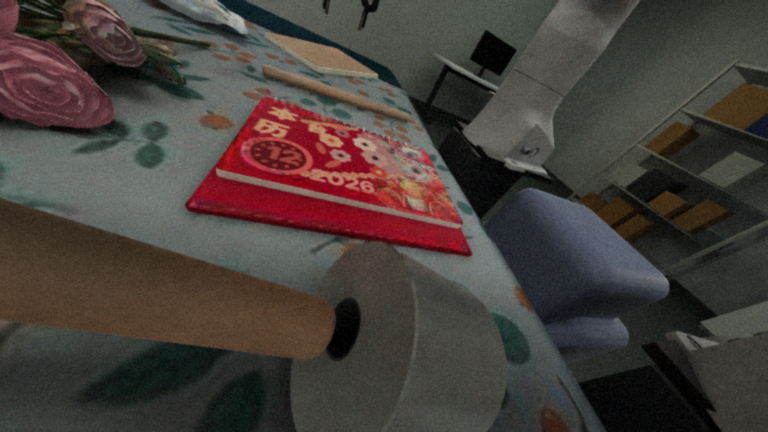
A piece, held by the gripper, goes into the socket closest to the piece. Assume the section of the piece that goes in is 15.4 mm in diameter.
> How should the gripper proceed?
Move the piece 1.6 mm toward the top of the picture and 3.9 mm further from the camera. Then guide it straight in.
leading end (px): (327, 329)
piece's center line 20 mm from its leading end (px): (256, 314)
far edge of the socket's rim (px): (328, 324)
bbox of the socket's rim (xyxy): [326, 300, 359, 357]
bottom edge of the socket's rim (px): (333, 357)
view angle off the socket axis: 56°
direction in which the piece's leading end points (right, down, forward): [0.70, 0.46, 0.54]
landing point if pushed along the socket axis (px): (347, 334)
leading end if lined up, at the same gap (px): (322, 322)
